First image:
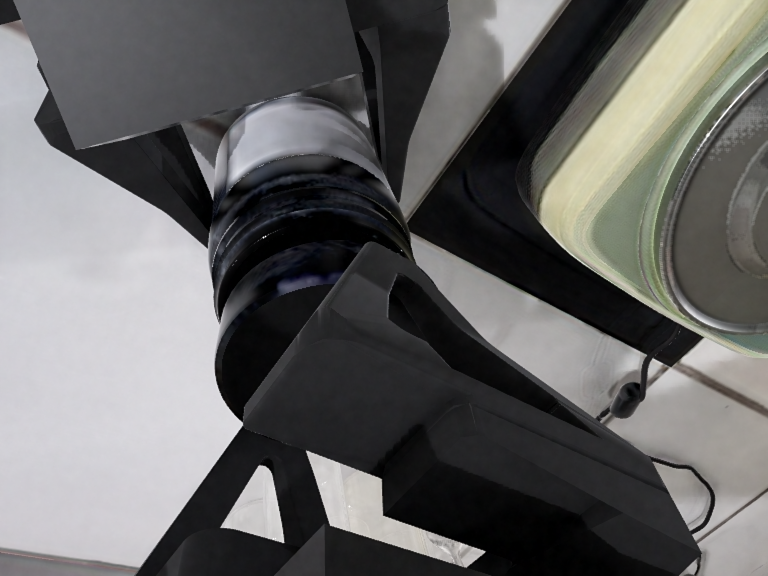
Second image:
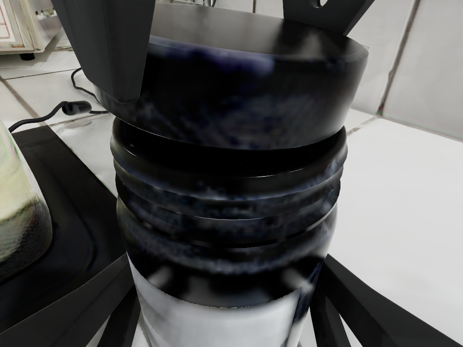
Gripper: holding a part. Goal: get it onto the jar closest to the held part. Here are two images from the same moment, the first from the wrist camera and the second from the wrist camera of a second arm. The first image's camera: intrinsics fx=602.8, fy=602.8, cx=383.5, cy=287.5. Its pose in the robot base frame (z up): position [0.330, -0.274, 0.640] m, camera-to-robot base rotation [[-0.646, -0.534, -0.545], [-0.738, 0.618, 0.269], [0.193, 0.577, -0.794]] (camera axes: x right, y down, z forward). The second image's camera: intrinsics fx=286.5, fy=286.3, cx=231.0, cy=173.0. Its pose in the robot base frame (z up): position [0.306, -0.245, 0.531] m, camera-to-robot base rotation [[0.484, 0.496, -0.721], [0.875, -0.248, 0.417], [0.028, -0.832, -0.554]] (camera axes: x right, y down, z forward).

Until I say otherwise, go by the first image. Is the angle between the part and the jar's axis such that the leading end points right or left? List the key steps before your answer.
Leading end at (336, 334)
10 mm back along its center line: (337, 358)
If it were straight, that would be at (340, 357)
The difference has a component of 3.6 px left
At about 3.64 px/mm, that's 3.6 / 3.64 = 1.0 mm
Its tail end leans asin(1.0 / 10) = 6° that way, so its leading end points right
Final answer: Right
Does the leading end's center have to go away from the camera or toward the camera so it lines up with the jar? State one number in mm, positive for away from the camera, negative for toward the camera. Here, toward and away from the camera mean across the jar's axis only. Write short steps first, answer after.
The first image: leading end at (336, 334), jar at (321, 307)
The second image: leading end at (224, 90), jar at (229, 114)
Let g be the gap along the axis, d the offset away from the first image's camera, and s the offset to the right in the first image
s ≈ 2.5 mm
In the first image it looks 8.5 mm out along the axis: 0.61 g + 0.79 d - 0.01 s = 8.5
In the second image it looks 6.4 mm out along the axis: 0.93 g + 0.37 d + 0.04 s = 6.4
Solving: g = 3.6 mm, d = 8.0 mm
Final answer: -8.0
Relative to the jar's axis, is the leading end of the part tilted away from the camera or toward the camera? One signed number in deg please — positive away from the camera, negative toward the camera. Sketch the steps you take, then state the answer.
Leading end at (336, 334)
10 mm back along its center line: (337, 358)
If it were straight, that would be at (340, 357)
The difference has a component of 0.3 px toward the camera
At about 2.67 px/mm, that's 0.3 / 2.67 = 0.1 mm
Its tail end leans asin(0.1 / 10) = 1° that way, so its leading end points away from the camera
Final answer: 1
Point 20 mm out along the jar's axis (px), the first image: (330, 353)
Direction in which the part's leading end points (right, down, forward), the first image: [-0.09, -0.58, 0.81]
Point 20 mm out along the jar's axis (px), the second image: (231, 27)
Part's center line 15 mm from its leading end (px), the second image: (231, 30)
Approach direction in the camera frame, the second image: [-0.03, 0.83, 0.55]
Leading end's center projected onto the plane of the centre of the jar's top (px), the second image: (224, 102)
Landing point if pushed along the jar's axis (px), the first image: (334, 327)
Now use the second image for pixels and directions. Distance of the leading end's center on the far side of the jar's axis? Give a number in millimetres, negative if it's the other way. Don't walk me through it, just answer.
8.4
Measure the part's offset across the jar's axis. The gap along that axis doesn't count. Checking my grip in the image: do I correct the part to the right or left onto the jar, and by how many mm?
Right, 1.5 mm
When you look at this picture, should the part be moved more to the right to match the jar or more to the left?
right
